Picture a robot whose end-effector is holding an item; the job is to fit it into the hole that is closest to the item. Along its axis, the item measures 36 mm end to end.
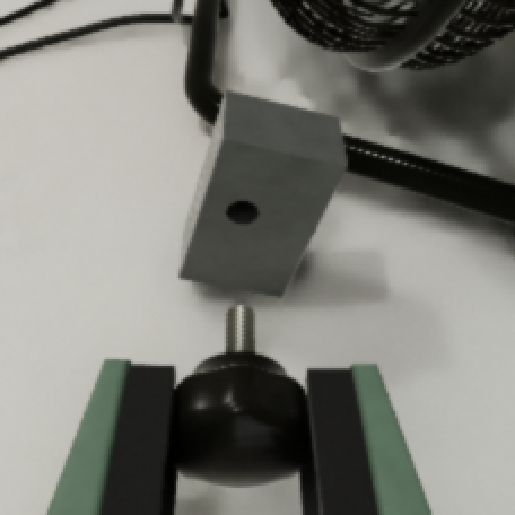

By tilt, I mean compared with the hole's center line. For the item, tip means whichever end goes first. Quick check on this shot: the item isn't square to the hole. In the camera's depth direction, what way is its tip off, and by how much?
Away from the camera, 6°
